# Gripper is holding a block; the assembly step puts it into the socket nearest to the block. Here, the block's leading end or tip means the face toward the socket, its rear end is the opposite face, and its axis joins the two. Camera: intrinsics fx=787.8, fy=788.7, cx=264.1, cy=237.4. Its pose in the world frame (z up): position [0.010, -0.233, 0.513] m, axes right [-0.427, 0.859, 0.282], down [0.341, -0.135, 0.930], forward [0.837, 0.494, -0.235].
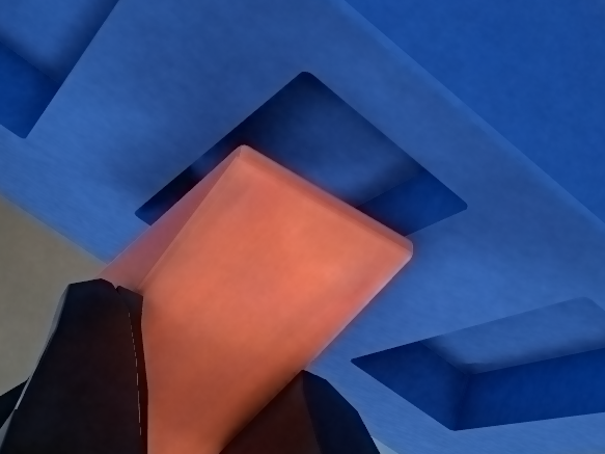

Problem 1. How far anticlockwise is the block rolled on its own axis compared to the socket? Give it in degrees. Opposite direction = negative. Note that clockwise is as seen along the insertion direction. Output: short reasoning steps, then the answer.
Across its leading end, its midline runs from (135, 236) to (294, 310)
Matched to the socket, that would run from (134, 236) to (295, 310)
So it's rolled about 1° clockwise
So: -1
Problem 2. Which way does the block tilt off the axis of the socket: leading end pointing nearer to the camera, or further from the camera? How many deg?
Further, 5°
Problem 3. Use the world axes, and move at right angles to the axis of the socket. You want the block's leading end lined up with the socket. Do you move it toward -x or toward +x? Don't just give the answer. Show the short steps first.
Move to the right ≈ 3.9 mm, along [-0.22, 0.72, 0.65]
Move further from the camera ≈ -0.6 mm, along [0.97, 0.17, 0.15]
x: 3.9 × -0.22 + -0.6 × 0.97 = -1.4 mm
So: -x
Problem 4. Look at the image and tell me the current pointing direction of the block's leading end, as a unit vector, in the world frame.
[0.13, 0.50, -0.85]
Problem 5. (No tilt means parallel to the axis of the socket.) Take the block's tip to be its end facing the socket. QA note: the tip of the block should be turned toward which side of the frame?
Right
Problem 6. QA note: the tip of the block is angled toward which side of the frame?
Left
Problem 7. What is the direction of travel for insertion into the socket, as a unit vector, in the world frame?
[0.00, 0.67, -0.74]
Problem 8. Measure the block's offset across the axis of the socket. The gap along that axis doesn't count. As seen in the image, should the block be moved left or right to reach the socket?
Right
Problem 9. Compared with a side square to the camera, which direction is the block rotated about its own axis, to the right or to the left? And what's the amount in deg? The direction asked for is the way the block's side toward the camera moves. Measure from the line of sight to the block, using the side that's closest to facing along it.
Right, 26°
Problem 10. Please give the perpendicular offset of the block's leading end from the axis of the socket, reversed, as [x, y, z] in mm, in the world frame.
[-1.5, 2.7, 2.5]
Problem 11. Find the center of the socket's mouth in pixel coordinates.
(277, 210)
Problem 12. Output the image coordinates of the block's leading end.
(219, 275)
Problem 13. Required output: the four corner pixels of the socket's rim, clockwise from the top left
(132, 213), (304, 69), (474, 205), (259, 300)
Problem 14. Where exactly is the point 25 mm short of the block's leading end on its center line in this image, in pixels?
(188, 430)
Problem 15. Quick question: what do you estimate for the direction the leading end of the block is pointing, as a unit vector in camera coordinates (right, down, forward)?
[0.14, -0.82, 0.56]
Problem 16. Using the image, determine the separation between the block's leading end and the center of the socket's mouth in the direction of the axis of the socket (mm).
15.0 mm
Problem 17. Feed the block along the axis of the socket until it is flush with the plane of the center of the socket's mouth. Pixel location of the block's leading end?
(255, 201)
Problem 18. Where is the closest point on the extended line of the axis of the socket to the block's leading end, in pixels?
(242, 284)
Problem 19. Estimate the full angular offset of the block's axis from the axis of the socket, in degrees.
14°
